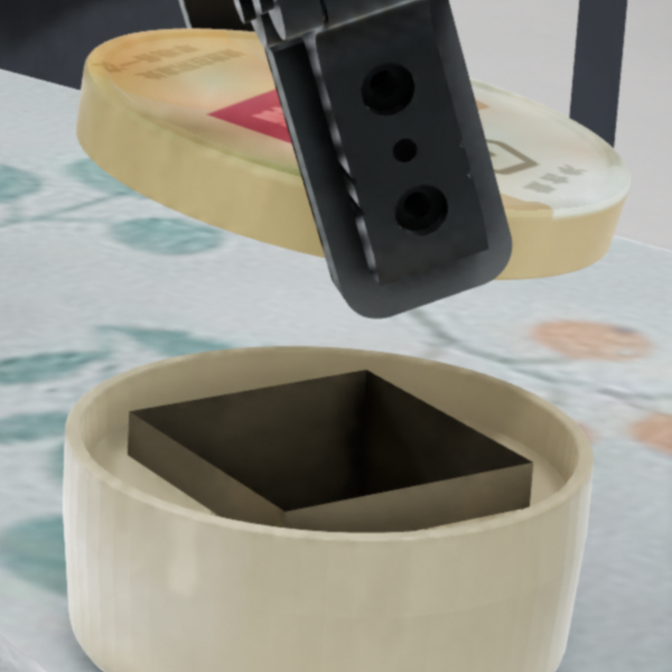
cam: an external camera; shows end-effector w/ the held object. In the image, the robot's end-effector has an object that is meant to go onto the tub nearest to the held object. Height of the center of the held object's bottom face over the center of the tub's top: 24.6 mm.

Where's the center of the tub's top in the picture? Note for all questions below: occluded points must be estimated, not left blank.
x=328, y=434

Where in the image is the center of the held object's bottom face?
x=342, y=181

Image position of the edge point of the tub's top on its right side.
x=596, y=450

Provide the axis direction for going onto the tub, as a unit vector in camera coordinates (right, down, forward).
[-0.03, 0.94, 0.35]

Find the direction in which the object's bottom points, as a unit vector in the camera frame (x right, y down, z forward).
[-0.19, 0.92, 0.34]

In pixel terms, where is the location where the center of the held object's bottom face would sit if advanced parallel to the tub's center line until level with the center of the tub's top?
x=332, y=352

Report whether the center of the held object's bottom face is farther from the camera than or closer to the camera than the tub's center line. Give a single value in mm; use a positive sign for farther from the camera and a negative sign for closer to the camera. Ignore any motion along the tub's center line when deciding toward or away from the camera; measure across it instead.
+32

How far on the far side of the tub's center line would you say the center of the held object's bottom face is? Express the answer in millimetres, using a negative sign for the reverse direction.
+32

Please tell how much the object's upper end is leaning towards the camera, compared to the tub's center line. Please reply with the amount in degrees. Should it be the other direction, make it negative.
-1

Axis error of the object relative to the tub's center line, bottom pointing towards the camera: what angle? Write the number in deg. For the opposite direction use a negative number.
+1
